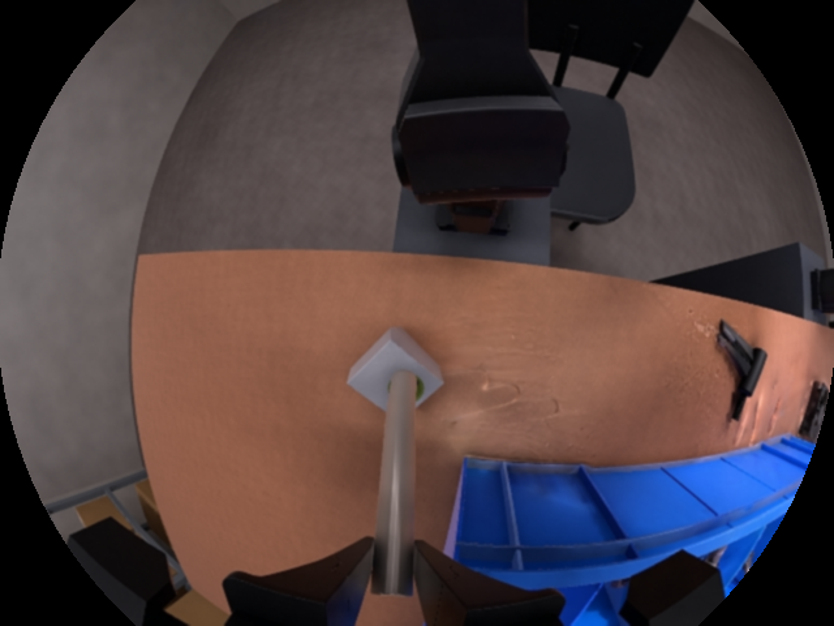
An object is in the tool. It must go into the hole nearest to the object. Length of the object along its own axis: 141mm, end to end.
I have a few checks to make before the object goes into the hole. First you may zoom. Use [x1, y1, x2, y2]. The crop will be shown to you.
[330, 310, 510, 490]
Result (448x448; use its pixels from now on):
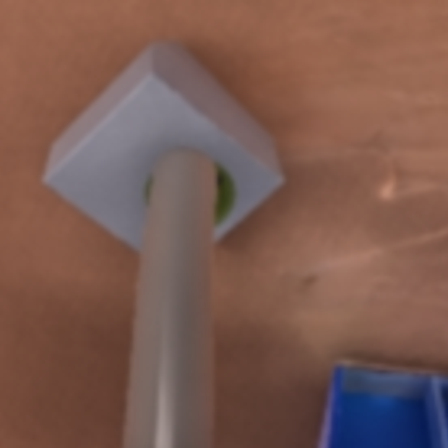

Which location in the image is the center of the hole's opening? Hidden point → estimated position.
[190, 195]

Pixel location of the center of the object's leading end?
[185, 168]

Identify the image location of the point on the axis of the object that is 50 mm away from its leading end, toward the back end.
[176, 315]

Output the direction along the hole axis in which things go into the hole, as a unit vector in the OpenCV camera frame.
[-0.07, -0.31, 0.95]

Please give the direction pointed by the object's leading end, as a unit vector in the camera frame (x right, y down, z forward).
[0.01, -0.54, 0.84]

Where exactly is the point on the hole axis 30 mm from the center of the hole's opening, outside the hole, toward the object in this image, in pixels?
[195, 255]

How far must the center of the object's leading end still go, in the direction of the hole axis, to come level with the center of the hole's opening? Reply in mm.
7.6 mm

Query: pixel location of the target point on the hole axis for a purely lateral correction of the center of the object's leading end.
[191, 209]

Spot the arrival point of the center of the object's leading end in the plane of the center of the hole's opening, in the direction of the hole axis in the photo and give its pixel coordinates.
[184, 154]

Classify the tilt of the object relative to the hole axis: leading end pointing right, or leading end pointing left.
right

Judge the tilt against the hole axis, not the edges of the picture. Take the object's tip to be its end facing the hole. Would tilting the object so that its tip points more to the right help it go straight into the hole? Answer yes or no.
no

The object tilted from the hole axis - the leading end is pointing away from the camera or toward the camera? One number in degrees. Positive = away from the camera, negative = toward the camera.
-14.3

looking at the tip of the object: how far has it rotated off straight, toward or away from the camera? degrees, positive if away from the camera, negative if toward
-14.3°

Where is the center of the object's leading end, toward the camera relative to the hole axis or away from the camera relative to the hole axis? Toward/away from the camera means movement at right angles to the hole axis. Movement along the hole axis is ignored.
toward

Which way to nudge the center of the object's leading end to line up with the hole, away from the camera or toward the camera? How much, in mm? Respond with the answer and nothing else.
away, 14.5 mm
